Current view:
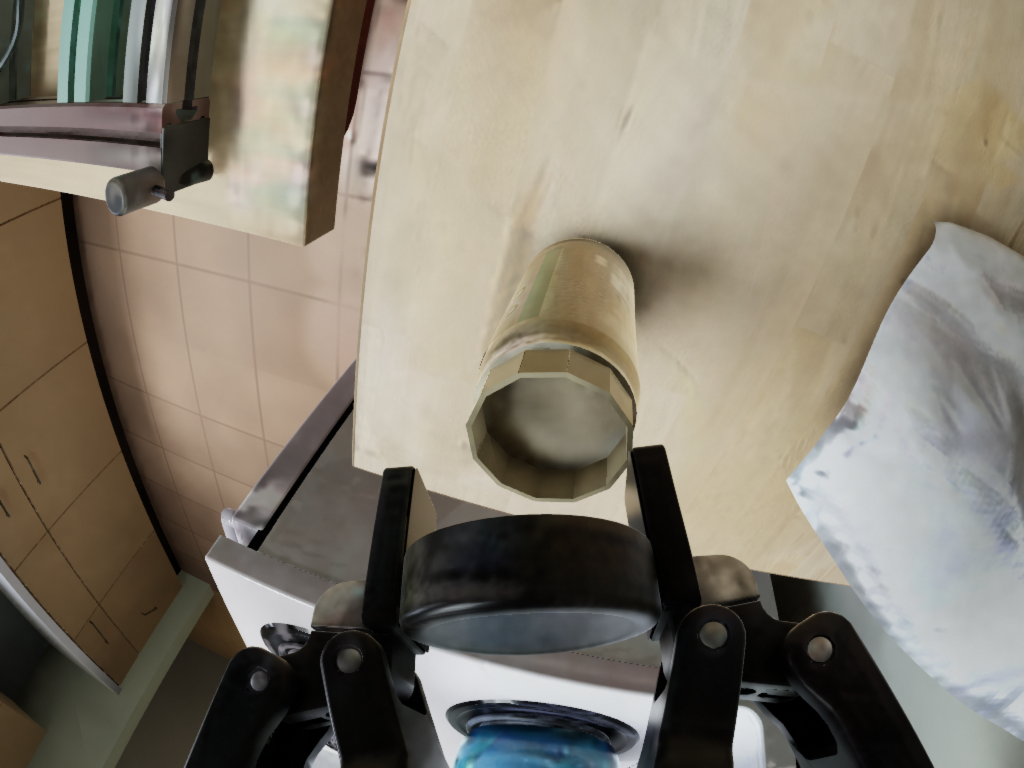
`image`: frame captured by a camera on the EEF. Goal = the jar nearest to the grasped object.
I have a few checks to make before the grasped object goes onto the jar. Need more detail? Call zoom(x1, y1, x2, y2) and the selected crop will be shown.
zoom(240, 200, 700, 660)
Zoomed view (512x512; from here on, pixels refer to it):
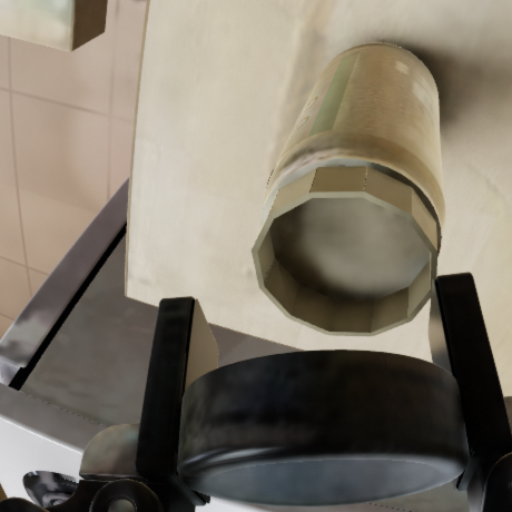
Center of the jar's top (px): (343, 271)
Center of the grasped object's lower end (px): (320, 403)
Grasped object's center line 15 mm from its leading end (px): (324, 484)
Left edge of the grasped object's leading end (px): (183, 401)
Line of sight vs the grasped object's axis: 69°
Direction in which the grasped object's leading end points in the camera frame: [-0.03, -0.75, 0.66]
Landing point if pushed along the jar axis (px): (344, 272)
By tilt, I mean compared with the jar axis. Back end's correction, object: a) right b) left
b
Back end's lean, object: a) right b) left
a
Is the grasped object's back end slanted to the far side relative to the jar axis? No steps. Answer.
Yes
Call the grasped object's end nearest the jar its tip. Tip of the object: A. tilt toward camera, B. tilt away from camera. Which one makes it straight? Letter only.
B
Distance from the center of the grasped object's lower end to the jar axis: 0.4 mm
